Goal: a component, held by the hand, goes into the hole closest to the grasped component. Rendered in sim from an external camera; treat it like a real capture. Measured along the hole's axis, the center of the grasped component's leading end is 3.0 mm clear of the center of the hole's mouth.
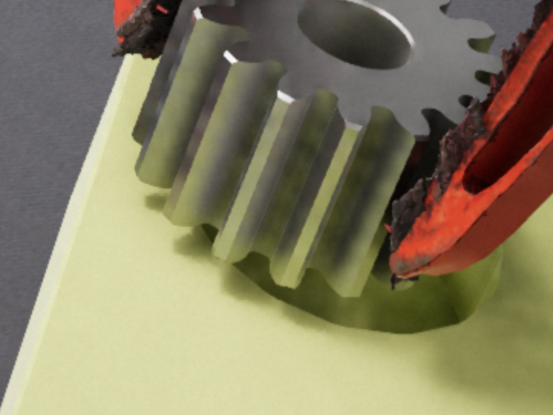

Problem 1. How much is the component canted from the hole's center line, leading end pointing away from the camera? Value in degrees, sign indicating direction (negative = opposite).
-5
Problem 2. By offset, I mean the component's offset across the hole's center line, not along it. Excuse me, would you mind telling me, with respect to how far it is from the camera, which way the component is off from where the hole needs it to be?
Too near the camera
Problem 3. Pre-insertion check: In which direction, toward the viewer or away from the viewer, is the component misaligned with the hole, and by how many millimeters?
Toward the viewer, 4 mm
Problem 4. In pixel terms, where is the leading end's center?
[289, 190]
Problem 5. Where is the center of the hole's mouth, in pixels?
[344, 213]
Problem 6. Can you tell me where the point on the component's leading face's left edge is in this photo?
[135, 125]
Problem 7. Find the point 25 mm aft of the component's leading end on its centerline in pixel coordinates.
[354, 32]
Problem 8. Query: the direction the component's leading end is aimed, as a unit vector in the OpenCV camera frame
[-0.31, 0.77, 0.55]
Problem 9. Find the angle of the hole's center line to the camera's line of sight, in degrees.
52°
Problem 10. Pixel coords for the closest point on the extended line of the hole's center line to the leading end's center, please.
[352, 196]
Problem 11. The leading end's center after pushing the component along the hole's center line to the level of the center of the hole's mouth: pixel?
[281, 207]
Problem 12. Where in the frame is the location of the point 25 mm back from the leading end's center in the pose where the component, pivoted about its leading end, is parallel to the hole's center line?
[354, 42]
